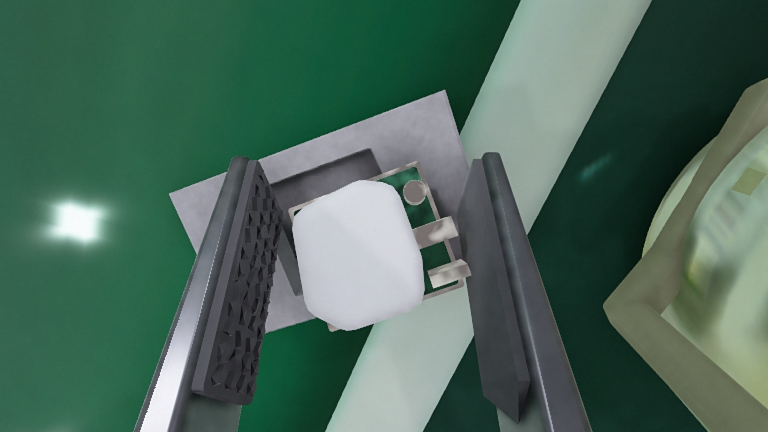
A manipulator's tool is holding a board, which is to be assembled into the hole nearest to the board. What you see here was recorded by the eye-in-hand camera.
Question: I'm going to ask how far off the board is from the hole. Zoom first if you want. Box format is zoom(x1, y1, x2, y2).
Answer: zoom(140, 0, 540, 400)
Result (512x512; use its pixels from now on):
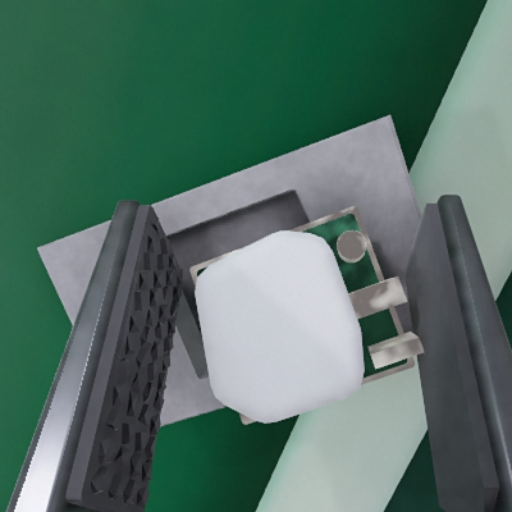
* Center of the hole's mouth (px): (247, 288)
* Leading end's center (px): (303, 314)
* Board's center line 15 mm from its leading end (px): (295, 318)
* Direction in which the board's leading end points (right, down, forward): [0.08, 0.02, 1.00]
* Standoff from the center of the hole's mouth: 13 mm
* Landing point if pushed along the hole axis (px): (308, 299)
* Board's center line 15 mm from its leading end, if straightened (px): (296, 335)
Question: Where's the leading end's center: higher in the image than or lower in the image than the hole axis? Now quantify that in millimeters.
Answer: 3 mm lower
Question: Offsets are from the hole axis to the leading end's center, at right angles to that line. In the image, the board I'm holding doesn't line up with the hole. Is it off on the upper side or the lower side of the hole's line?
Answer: lower
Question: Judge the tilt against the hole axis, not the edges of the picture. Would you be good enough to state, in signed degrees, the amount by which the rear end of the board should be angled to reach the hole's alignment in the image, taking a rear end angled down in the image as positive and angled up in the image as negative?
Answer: +13.0°
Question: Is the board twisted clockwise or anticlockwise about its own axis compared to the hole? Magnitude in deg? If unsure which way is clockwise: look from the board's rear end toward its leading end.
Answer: 1.4° anticlockwise
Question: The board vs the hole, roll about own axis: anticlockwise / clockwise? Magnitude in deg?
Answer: 1.4° anticlockwise
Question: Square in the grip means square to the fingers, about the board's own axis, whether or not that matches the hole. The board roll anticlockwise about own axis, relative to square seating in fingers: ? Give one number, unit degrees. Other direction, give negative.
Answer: +19.0
